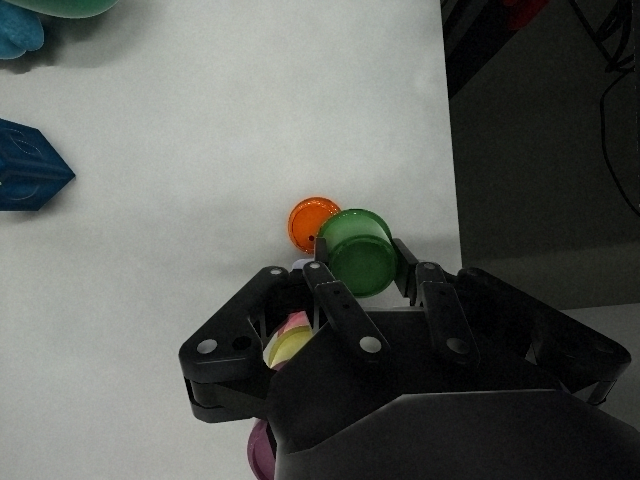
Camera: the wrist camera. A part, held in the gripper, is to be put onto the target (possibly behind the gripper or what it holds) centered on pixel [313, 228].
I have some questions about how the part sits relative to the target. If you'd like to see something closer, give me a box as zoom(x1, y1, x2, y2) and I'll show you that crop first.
zoom(250, 140, 430, 320)
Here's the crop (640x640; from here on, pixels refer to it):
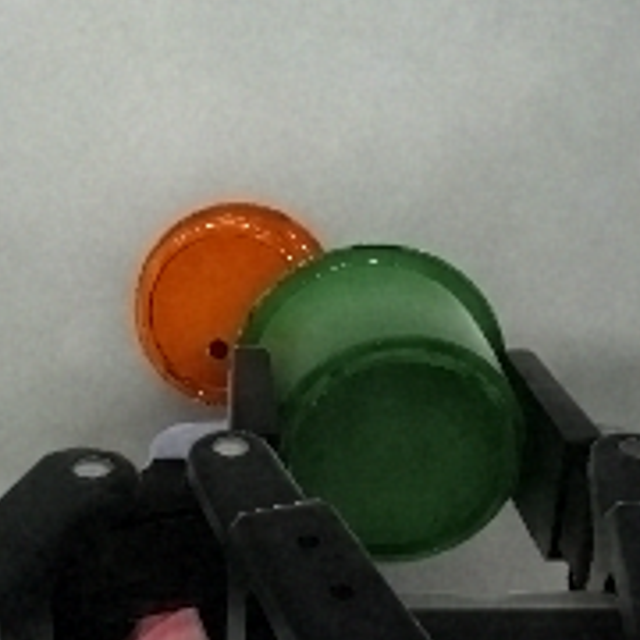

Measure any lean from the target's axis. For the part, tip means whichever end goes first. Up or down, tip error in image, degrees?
Up 17°

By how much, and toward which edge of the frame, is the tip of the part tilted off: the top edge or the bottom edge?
17° toward the top edge

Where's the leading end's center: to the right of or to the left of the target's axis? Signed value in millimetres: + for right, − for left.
+29.4

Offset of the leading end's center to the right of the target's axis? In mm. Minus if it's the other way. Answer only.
+29.4

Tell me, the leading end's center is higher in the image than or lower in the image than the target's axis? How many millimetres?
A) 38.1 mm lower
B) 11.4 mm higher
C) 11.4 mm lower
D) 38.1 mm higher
C

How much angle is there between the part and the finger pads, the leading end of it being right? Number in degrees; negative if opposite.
0

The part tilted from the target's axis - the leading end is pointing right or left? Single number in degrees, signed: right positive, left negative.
-5

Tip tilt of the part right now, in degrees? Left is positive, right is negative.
+5°
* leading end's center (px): (366, 372)
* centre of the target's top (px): (226, 313)
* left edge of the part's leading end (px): (230, 376)
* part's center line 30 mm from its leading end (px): (392, 443)
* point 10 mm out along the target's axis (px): (222, 315)
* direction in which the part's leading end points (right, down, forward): [-0.03, -0.39, 0.92]
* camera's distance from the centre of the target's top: 19.8 cm
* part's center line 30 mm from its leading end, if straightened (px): (378, 393)
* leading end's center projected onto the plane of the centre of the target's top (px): (363, 366)
